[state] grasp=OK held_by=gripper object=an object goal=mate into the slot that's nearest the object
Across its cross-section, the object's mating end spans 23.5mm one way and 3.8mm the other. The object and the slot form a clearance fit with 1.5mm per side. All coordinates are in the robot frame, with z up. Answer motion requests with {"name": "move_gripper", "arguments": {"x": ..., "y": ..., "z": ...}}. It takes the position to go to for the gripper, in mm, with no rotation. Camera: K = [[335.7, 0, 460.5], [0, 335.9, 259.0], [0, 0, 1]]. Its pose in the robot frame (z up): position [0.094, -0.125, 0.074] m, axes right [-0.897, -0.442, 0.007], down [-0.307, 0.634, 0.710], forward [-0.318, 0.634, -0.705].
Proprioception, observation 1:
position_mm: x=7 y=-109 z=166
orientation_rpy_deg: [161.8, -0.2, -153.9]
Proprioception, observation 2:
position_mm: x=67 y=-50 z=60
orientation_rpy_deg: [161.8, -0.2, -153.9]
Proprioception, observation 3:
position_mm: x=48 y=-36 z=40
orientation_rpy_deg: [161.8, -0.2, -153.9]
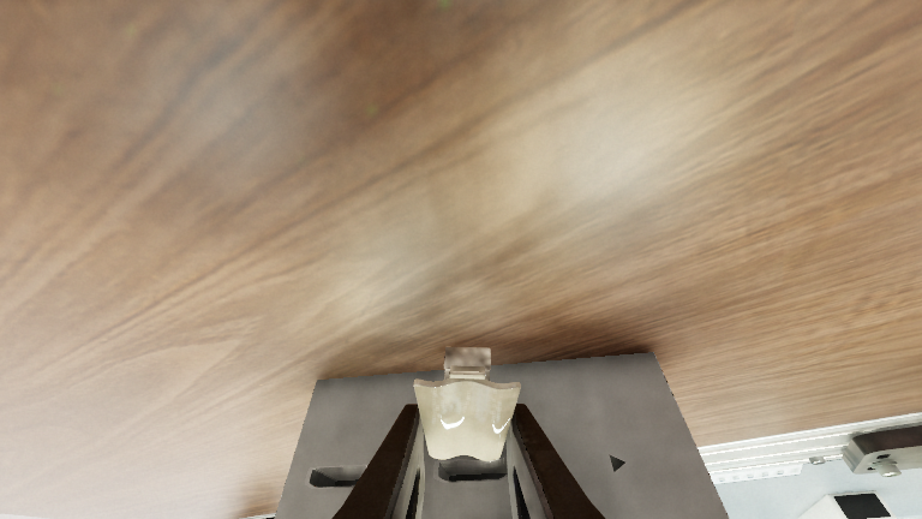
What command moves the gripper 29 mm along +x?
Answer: {"name": "move_gripper", "arguments": {"x": 77, "y": -36, "z": 40}}
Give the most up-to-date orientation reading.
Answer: [161.8, -0.2, -153.9]
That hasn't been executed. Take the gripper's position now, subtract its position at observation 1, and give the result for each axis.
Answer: x=41 y=73 z=-126
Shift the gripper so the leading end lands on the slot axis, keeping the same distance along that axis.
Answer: {"name": "move_gripper", "arguments": {"x": 48, "y": -36, "z": 40}}
